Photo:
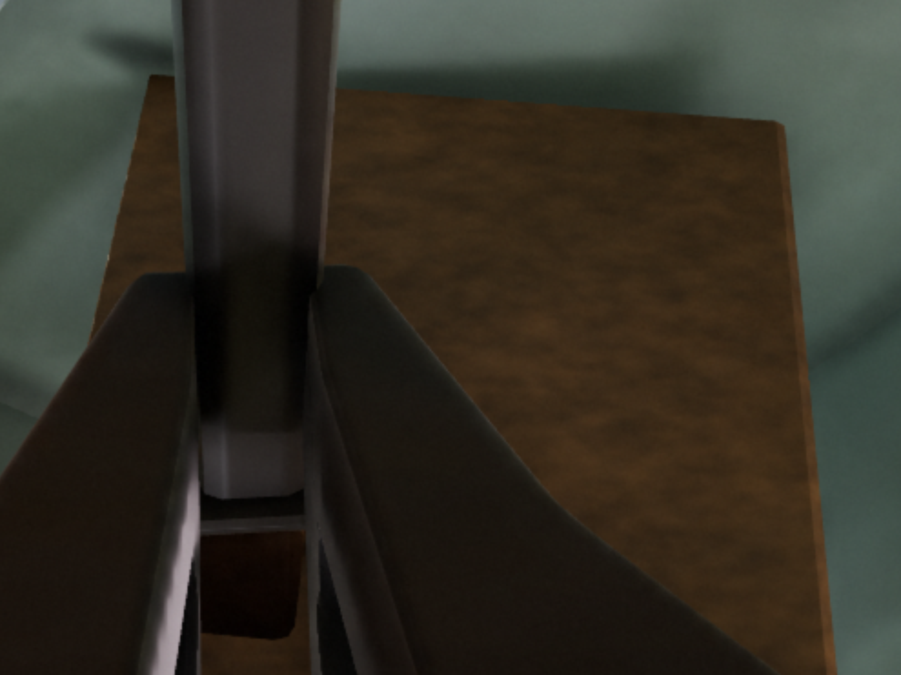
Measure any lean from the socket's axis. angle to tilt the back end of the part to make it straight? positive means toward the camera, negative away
-16°
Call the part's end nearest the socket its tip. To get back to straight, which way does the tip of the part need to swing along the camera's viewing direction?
Toward the camera
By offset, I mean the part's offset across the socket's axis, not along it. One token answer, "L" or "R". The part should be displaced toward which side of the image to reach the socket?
L
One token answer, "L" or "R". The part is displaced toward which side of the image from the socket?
R
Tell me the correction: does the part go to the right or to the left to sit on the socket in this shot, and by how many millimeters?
To the left, 2 millimeters
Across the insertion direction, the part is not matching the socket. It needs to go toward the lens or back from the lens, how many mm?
Toward the lens, 3 mm.
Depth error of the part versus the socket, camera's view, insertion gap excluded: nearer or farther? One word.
farther
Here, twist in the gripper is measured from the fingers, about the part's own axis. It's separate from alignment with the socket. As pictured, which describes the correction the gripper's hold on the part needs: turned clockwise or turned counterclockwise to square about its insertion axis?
It needs to be turned clockwise.
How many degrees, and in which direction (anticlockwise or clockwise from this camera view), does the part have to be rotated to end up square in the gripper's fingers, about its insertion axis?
2°, clockwise
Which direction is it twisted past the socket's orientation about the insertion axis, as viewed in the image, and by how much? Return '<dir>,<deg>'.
counterclockwise,10
